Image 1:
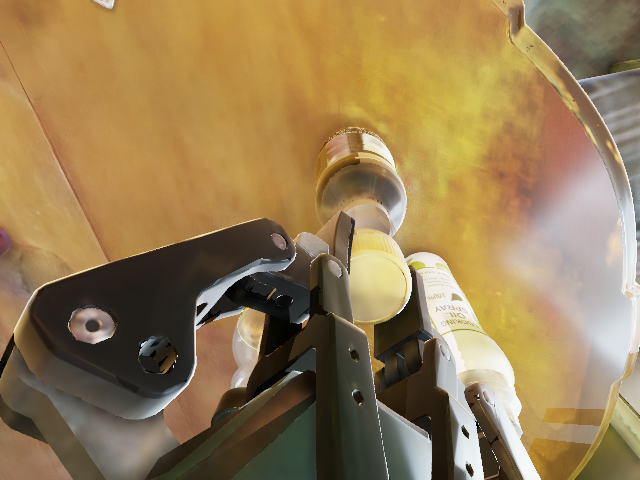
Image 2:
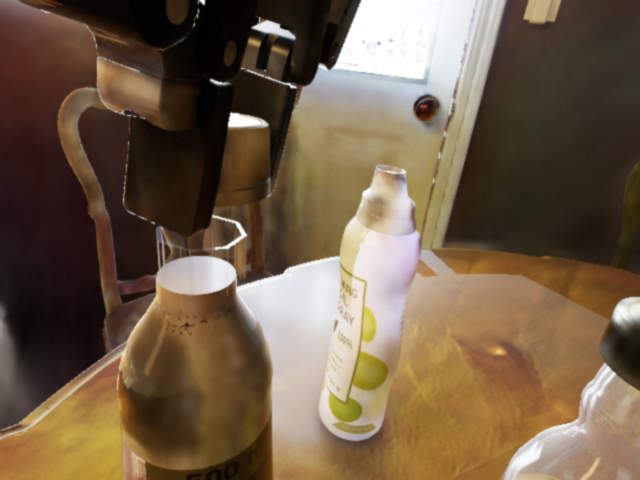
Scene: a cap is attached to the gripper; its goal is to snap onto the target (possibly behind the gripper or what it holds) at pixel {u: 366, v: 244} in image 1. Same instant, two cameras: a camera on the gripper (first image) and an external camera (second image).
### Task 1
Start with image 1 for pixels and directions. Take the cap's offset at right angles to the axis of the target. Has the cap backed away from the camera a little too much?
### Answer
Yes
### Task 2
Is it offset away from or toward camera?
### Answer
Away
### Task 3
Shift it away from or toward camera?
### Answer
Toward
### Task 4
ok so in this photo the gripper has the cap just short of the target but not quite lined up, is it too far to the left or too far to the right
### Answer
too far to the left
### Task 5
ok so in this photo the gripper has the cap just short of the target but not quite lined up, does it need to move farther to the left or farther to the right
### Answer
farther to the right
